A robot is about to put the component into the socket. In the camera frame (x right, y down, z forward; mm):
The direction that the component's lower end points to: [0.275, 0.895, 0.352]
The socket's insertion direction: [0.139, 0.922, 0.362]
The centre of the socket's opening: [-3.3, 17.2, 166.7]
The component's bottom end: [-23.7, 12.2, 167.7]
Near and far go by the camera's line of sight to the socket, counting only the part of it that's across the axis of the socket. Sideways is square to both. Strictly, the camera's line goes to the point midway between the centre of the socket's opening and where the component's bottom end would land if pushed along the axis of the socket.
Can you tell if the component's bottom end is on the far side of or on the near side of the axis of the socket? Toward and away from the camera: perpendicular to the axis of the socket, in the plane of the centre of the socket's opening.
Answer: far side
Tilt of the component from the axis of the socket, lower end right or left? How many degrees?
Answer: 8° right
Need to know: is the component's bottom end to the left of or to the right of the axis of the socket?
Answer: left
